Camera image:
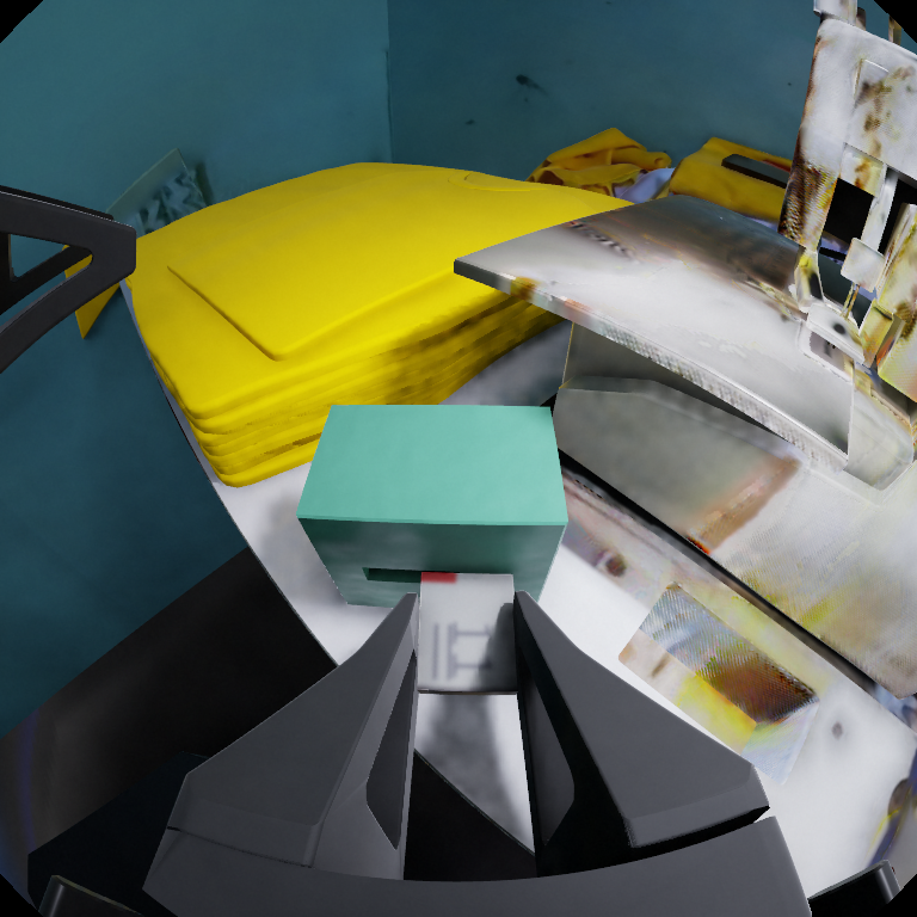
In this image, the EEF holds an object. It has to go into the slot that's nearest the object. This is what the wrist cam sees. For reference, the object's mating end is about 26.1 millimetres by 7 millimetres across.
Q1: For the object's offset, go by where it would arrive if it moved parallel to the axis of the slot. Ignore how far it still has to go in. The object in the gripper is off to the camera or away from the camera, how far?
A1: To the camera, 2.8 mm.
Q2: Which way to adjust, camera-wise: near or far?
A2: Far.
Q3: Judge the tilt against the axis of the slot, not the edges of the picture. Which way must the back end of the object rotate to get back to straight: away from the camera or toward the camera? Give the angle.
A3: Toward the camera, 3.1°
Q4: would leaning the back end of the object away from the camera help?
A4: no
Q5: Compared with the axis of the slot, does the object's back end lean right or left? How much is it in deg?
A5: 0.4 deg right
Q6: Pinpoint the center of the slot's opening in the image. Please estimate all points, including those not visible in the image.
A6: [411, 576]
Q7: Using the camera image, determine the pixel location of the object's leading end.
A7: [466, 577]
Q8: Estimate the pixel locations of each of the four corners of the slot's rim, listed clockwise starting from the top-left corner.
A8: [361, 567], [459, 571], [460, 584], [367, 580]
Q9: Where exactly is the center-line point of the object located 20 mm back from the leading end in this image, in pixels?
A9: [465, 646]
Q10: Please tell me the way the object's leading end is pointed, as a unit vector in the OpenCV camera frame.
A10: [0.03, -0.78, 0.62]
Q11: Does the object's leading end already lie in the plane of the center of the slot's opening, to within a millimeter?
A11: Yes
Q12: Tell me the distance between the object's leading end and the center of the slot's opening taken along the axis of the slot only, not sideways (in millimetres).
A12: 0.5
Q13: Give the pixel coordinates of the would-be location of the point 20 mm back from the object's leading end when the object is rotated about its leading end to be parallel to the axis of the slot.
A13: [465, 645]
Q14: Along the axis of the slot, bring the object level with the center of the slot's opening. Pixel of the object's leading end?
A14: [466, 576]
